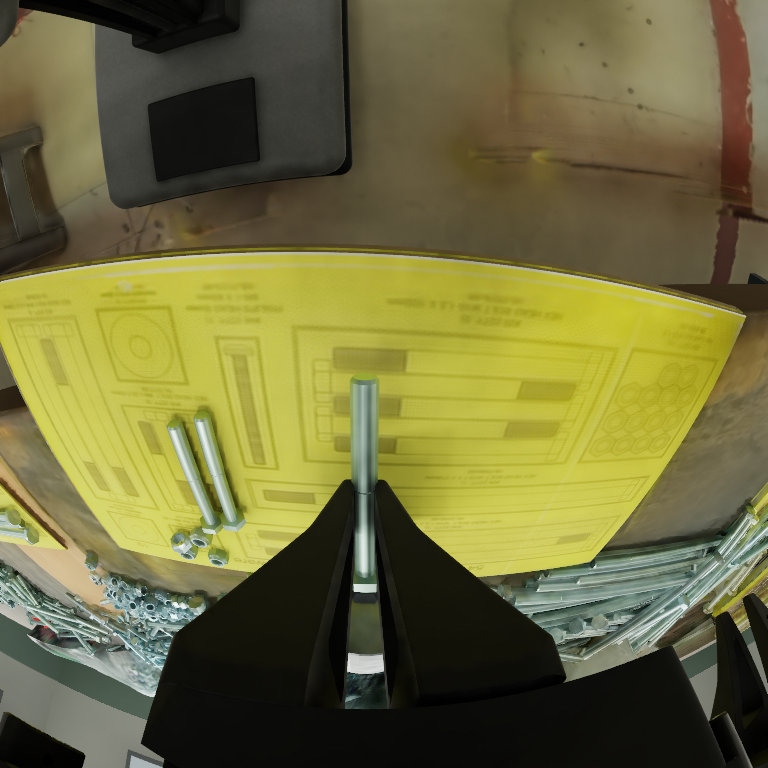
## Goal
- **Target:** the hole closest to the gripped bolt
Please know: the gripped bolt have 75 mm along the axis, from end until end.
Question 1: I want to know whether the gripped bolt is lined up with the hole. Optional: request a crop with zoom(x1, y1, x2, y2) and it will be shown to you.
zoom(240, 410, 500, 670)
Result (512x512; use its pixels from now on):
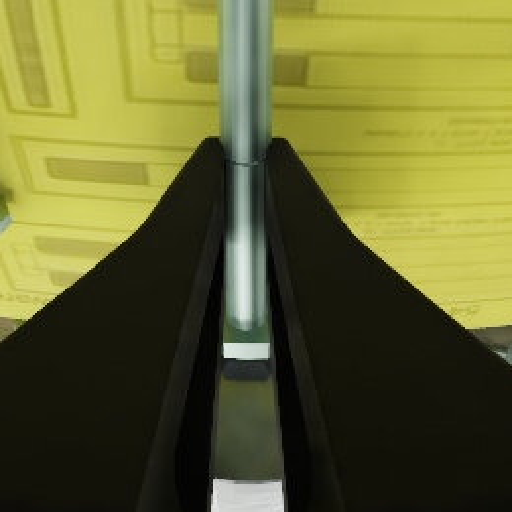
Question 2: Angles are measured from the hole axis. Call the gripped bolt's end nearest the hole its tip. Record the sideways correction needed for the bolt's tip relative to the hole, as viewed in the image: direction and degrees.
Left, 2°
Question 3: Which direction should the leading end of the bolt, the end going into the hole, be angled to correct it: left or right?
left
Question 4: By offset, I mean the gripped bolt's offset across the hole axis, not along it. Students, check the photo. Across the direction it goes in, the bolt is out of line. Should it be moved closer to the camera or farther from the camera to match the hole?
Farther
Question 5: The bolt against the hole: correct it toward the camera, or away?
away
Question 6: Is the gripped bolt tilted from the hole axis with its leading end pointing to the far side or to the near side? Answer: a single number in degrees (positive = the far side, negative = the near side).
-16
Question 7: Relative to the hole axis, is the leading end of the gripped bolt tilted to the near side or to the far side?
near side
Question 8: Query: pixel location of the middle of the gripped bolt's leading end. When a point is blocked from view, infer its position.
(247, 334)
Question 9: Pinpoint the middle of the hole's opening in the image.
(246, 350)
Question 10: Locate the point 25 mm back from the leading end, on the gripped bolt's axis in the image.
(245, 234)
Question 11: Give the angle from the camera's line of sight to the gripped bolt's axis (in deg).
41 degrees
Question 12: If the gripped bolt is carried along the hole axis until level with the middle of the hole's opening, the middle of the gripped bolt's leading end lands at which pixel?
(245, 373)
